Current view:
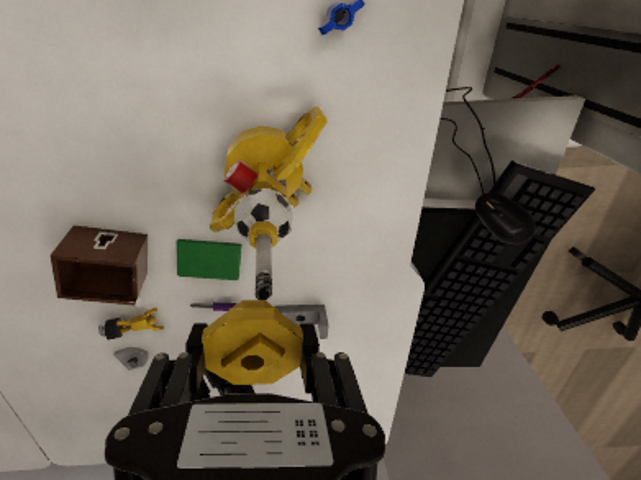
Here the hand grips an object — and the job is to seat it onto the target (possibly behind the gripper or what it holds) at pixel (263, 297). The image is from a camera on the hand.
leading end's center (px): (253,318)
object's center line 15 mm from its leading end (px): (253,342)
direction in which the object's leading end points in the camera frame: [-0.04, -0.49, 0.87]
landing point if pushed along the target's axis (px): (254,301)
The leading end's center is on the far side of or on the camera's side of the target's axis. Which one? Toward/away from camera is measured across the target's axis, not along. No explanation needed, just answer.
far side
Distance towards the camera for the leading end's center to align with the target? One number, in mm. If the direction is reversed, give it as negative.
3.0
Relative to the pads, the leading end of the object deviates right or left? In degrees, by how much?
1° left
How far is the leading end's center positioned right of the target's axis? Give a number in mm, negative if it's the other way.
-5.4
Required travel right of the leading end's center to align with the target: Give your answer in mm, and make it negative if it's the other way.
5.4
